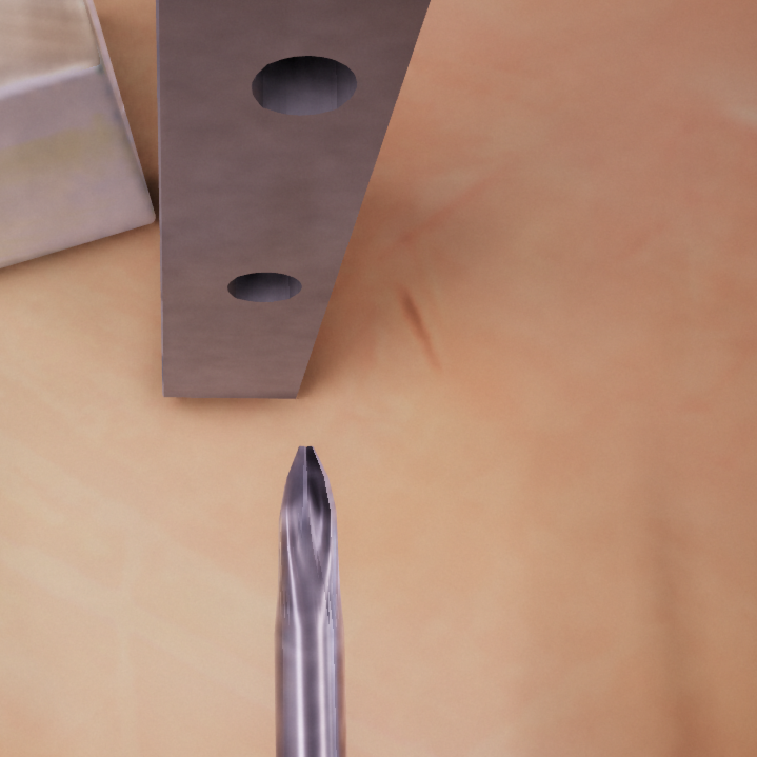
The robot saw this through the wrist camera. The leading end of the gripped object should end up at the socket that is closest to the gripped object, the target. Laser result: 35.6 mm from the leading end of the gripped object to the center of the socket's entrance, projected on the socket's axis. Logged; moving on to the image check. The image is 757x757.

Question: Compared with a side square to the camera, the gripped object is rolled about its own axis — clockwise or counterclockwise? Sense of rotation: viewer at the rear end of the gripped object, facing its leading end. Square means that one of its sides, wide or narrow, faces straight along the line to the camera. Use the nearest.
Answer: Clockwise
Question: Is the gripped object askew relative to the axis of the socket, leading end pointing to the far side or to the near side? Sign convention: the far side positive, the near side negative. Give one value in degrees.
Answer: 2
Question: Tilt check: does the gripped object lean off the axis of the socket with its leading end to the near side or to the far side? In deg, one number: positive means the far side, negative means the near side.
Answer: 2
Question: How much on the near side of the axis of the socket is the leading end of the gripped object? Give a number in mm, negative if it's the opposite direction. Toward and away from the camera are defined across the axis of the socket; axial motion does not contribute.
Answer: 3
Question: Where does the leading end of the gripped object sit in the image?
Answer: [305, 448]
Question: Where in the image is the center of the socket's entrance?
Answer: [303, 87]
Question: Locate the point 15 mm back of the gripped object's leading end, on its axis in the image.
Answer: [308, 622]
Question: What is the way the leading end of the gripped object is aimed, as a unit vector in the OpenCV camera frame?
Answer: [-0.01, -0.97, 0.24]
